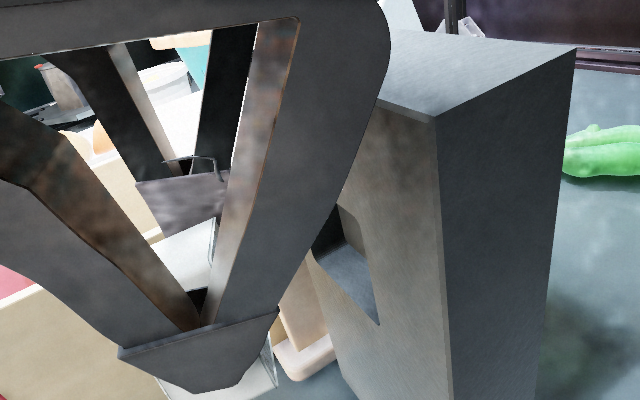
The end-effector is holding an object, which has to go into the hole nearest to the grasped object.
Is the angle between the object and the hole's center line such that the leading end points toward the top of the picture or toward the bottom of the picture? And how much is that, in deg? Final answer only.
down, 4°
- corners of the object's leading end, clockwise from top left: [215, 212], [266, 314], [280, 393], [209, 259]
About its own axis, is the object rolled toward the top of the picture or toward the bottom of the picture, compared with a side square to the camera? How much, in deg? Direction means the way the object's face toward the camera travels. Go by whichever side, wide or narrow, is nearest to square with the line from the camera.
down, 24°
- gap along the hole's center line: 27.4 mm
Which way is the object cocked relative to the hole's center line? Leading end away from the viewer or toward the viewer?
toward
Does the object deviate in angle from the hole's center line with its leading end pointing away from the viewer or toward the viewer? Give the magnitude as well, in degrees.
toward, 12°
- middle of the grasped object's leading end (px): [244, 292]
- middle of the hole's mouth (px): [331, 243]
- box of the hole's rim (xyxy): [285, 164, 381, 329]
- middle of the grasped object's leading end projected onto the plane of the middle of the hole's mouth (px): [331, 243]
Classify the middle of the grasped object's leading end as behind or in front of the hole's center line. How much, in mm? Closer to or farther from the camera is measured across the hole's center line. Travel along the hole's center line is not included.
behind, 0.1 mm
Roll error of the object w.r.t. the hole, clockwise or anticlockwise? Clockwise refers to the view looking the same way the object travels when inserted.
anticlockwise
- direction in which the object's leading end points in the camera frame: [0.91, -0.41, 0.10]
